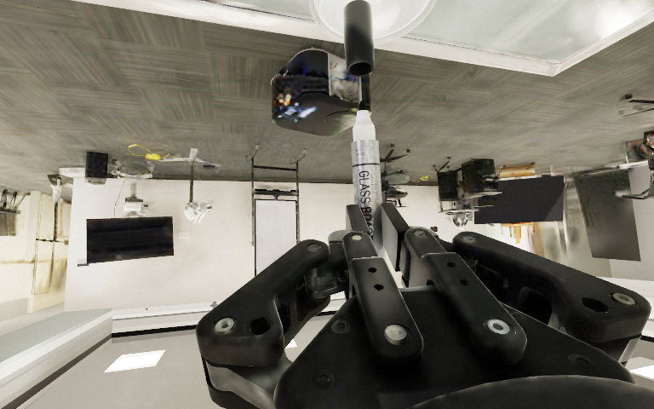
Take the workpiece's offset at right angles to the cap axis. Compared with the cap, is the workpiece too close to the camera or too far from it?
Too close
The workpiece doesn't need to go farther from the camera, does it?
Yes, it does.
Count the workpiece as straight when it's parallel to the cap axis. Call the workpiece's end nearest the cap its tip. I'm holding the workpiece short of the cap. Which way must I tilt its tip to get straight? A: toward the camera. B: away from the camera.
B
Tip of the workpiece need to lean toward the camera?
No
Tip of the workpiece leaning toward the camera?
Yes
